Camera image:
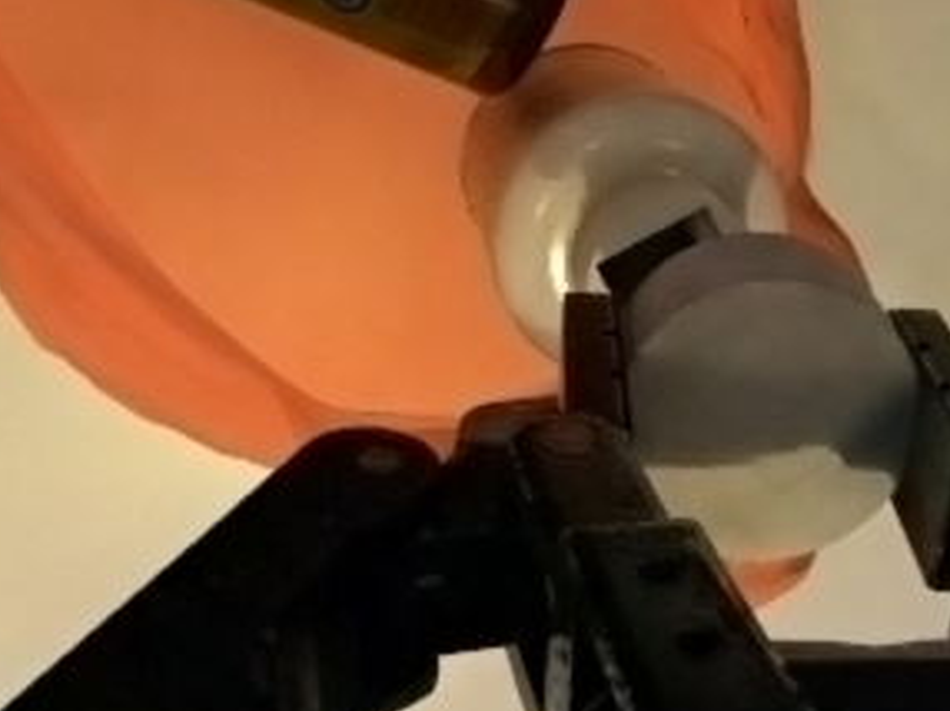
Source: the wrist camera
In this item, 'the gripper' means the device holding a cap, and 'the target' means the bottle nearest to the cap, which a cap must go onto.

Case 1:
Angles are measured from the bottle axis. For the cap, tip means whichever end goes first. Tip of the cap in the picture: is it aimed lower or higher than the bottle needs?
higher

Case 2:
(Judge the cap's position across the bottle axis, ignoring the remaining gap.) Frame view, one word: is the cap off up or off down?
up

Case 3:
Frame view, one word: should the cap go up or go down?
down

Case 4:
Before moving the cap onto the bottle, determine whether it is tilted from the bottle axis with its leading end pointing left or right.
right

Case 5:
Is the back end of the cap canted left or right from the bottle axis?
left
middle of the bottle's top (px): (677, 287)
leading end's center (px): (749, 364)
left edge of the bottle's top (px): (585, 291)
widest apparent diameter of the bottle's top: 185 px
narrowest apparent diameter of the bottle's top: 168 px
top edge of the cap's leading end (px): (758, 231)
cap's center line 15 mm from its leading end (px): (764, 416)
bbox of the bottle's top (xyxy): [586, 198, 764, 372]
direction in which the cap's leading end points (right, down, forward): [0.02, -0.38, 0.93]
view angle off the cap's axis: 26.9 degrees
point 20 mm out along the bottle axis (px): (710, 329)
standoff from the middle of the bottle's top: 0.0432 m
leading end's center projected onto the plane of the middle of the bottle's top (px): (670, 265)
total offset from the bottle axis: 0.0041 m
